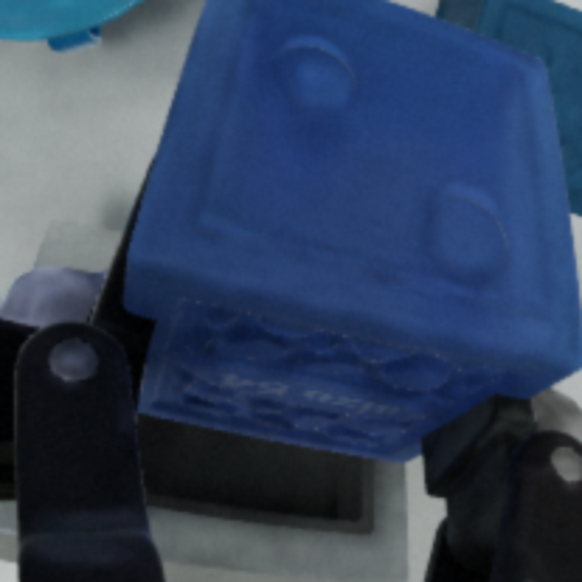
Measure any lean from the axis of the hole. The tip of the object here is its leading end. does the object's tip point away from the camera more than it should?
yes
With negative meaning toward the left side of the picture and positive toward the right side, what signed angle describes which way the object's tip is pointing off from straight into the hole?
-6°
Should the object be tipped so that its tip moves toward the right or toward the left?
Its tip should move toward the right.
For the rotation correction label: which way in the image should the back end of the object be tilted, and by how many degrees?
Left, 6°
